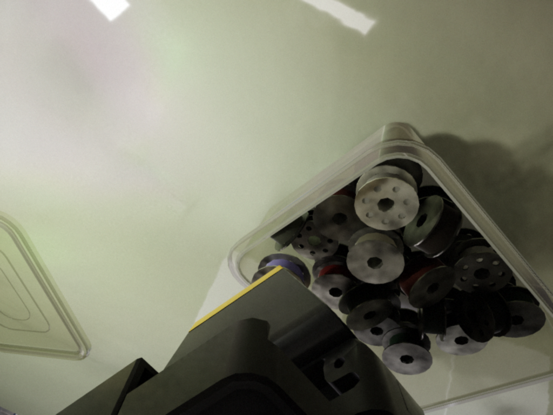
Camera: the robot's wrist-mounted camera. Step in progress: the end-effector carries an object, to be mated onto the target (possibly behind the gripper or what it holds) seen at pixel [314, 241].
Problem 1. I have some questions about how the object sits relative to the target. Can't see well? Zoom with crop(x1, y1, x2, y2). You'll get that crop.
crop(220, 160, 360, 300)
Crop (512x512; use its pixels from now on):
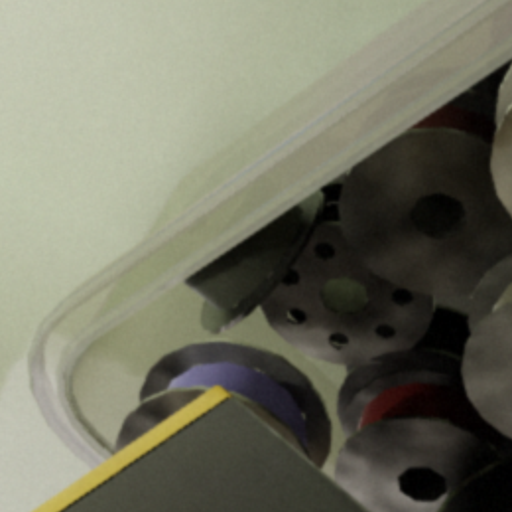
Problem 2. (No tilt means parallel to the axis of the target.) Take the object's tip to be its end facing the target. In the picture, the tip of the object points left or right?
right
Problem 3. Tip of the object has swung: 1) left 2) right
2
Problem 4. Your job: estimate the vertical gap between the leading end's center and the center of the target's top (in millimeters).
22.6 mm
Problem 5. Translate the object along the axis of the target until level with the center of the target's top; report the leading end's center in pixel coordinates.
[272, 287]
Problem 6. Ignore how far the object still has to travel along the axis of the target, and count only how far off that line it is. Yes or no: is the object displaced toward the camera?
No
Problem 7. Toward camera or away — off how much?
1.4 mm away from the camera.
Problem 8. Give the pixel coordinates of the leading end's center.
[234, 420]
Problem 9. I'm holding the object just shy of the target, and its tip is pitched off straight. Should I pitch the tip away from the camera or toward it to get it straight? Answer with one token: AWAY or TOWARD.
TOWARD
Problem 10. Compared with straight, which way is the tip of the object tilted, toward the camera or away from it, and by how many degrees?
Away from the camera, 4°
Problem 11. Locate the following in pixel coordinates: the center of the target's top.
[344, 297]
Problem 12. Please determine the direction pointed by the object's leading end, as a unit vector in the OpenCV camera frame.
[0.26, -0.48, 0.84]
